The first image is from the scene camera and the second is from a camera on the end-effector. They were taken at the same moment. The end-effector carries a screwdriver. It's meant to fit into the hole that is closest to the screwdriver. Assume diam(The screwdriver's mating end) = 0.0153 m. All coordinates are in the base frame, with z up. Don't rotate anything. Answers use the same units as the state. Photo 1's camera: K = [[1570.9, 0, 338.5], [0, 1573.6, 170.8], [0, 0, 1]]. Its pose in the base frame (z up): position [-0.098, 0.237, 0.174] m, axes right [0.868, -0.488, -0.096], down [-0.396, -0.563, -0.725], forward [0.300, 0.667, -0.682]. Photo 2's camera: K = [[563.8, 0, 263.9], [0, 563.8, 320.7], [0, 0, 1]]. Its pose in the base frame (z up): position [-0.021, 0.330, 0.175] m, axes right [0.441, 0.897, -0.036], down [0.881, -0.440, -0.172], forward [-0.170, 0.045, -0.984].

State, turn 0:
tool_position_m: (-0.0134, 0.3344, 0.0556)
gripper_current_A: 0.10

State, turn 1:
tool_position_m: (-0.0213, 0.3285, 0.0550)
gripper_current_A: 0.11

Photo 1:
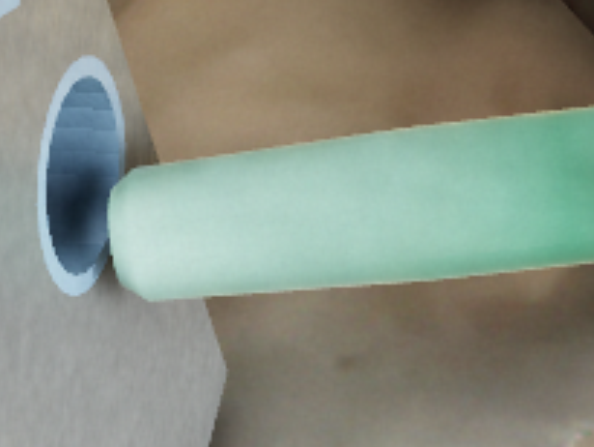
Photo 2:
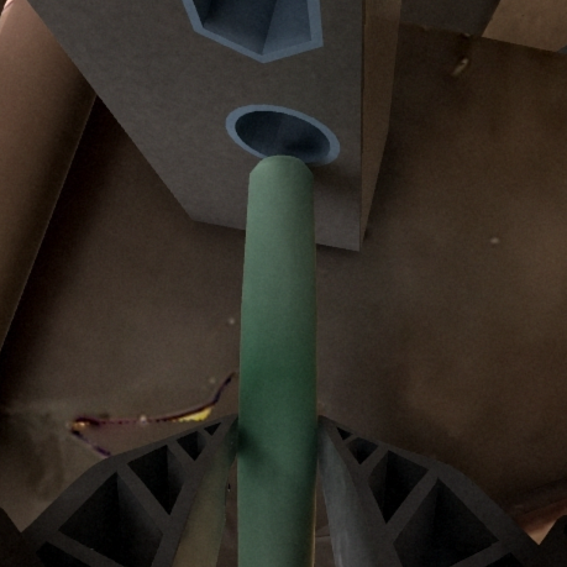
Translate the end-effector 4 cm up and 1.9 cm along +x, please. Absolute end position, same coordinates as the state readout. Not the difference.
(-0.0023, 0.3285, 0.0950)
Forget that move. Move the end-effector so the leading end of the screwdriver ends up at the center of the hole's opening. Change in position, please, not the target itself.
(-0.0007, 0.0006, 0.0088)
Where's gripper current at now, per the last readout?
0.11 A
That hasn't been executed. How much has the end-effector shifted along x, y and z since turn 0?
(-0.0079, -0.0059, -0.0006)
